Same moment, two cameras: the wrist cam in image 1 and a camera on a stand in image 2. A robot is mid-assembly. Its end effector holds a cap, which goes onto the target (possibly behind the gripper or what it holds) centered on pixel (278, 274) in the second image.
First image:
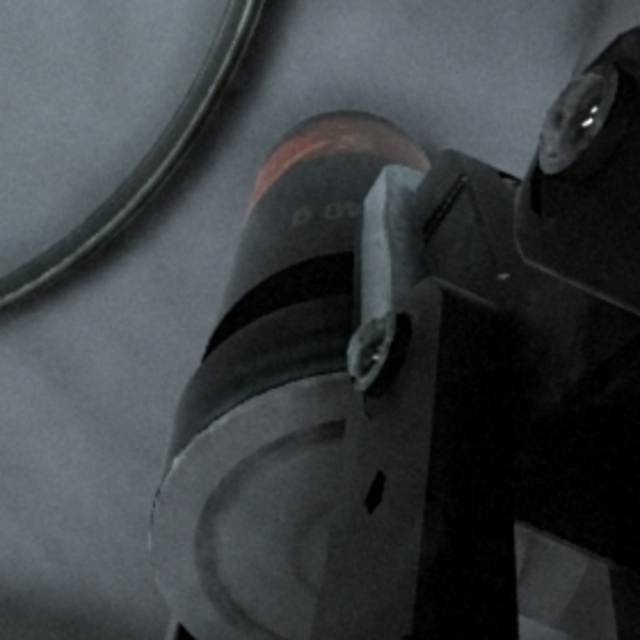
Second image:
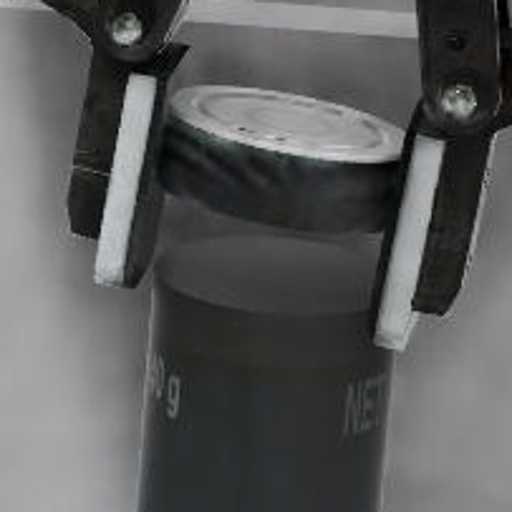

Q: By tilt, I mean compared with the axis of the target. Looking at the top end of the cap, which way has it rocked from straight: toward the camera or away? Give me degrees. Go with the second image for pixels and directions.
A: Away from the camera, 4°
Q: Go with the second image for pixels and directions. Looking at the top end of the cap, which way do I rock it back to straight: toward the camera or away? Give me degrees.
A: Toward the camera, 4°
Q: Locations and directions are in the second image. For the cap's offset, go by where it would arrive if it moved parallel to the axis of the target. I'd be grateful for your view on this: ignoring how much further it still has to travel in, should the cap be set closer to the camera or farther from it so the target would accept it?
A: farther
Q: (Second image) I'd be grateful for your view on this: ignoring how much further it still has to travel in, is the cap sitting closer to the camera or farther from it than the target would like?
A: closer
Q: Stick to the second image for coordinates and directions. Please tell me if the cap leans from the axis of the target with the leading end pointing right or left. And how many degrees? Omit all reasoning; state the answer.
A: 6 deg left
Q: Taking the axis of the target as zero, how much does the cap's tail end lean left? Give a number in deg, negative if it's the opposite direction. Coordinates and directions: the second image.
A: -6
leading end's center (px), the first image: [360, 458]
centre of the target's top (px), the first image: [360, 405]
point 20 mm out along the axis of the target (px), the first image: [369, 513]
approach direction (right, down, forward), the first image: [0.03, -0.35, 0.94]
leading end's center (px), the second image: [276, 197]
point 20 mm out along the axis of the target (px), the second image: [288, 156]
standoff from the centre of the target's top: 13.3 mm
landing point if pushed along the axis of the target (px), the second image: [269, 276]
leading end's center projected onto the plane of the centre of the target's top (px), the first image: [356, 393]
